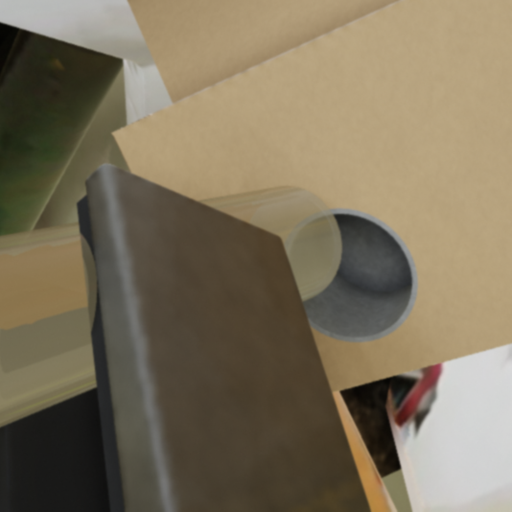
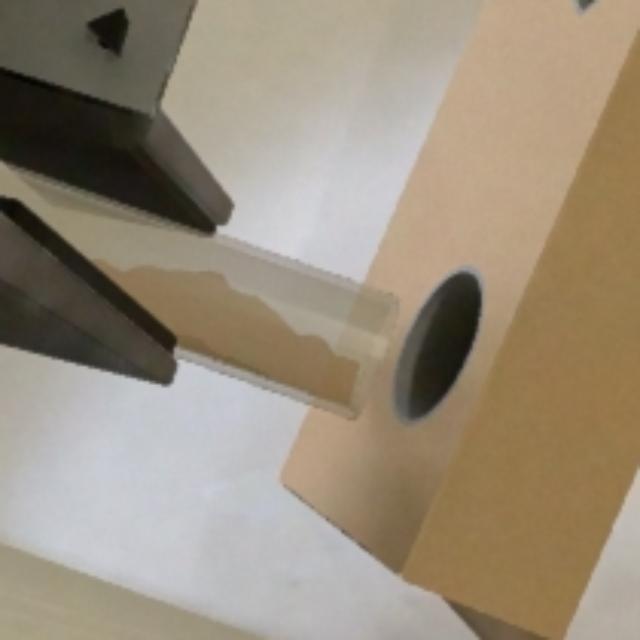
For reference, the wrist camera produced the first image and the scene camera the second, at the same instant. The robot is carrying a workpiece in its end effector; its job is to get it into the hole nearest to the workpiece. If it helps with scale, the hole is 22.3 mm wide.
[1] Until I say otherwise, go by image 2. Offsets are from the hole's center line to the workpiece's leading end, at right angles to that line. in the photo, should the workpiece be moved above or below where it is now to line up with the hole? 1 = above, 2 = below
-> 1
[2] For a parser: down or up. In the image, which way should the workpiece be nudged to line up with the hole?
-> up
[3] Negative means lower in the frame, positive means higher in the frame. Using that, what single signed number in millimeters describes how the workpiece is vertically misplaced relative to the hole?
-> -5.1 mm
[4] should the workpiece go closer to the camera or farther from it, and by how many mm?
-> closer to the camera, 9.5 mm
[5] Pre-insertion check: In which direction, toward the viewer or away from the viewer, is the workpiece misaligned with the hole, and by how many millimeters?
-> Away from the viewer, 9.5 mm
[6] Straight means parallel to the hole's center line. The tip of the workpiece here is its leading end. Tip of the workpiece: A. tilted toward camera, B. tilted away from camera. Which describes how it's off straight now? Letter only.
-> A
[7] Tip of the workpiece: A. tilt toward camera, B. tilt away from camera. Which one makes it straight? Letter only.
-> B
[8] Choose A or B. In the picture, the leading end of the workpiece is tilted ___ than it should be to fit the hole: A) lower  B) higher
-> B
